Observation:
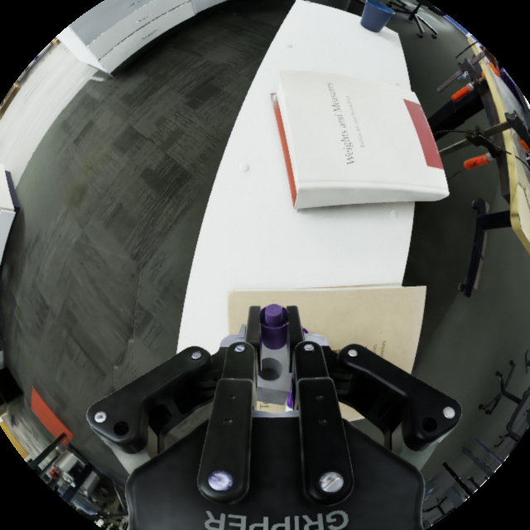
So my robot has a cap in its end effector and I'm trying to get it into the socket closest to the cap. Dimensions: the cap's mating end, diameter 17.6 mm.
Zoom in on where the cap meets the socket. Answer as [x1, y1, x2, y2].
[230, 270, 340, 380]
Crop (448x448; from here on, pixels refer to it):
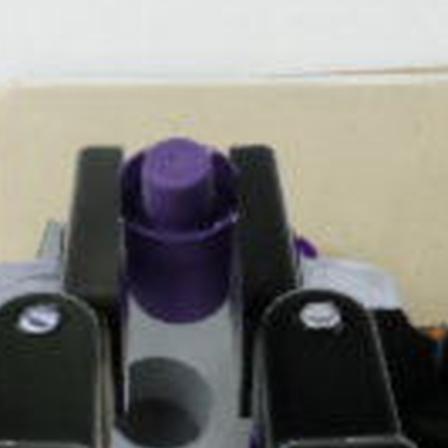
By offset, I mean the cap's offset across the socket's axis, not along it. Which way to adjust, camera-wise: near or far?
Near.
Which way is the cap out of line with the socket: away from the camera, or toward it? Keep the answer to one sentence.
It is out of line away from the camera.
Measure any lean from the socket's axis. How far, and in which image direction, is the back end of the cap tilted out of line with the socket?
6° to the left
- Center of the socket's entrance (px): (160, 402)
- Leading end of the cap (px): (180, 283)
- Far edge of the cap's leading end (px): (187, 243)
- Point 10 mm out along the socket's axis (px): (164, 376)
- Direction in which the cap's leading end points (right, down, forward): [0.04, 0.81, 0.58]
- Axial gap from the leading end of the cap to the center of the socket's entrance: 31 mm
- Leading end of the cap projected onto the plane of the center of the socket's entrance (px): (163, 376)
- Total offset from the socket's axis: 6 mm
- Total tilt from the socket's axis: 6 deg
